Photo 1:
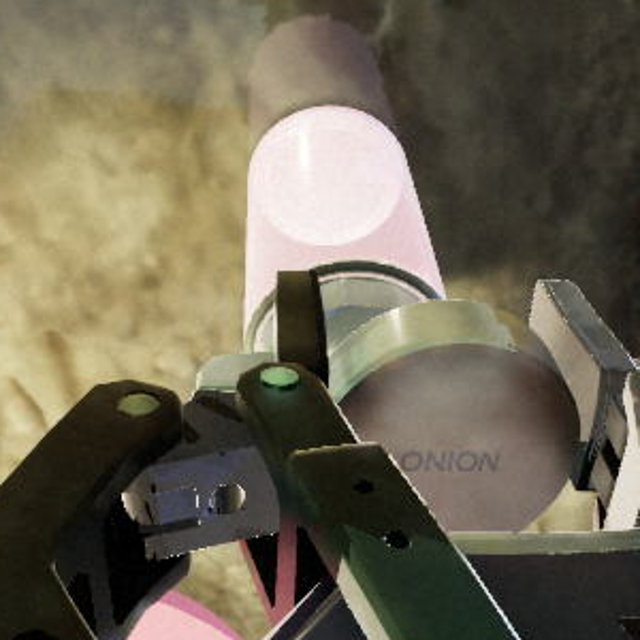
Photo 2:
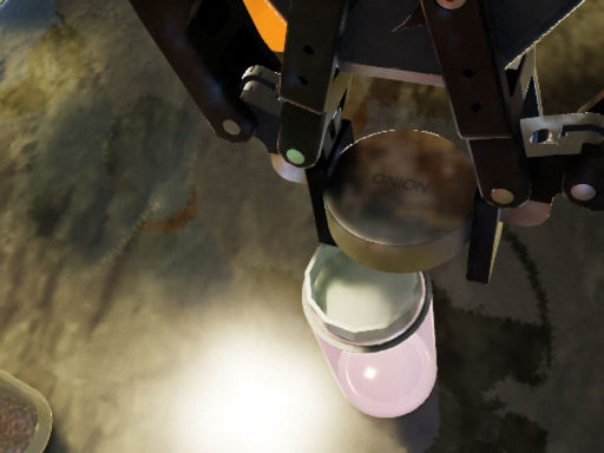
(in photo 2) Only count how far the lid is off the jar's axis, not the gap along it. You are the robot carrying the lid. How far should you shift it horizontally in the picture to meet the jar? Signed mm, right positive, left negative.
-15.3 mm

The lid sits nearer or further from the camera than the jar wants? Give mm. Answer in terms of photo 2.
Further, 6.9 mm.

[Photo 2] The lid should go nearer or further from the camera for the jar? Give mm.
Nearer, 6.9 mm.

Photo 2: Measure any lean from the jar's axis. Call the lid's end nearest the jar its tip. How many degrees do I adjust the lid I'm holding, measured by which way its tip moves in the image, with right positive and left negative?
3°

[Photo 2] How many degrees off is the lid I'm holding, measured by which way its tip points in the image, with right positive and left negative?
-3°

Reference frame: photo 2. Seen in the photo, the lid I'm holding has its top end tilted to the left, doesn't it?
No

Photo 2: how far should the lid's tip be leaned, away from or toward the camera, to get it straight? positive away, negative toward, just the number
+6°

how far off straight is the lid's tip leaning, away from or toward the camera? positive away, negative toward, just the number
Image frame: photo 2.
-6°
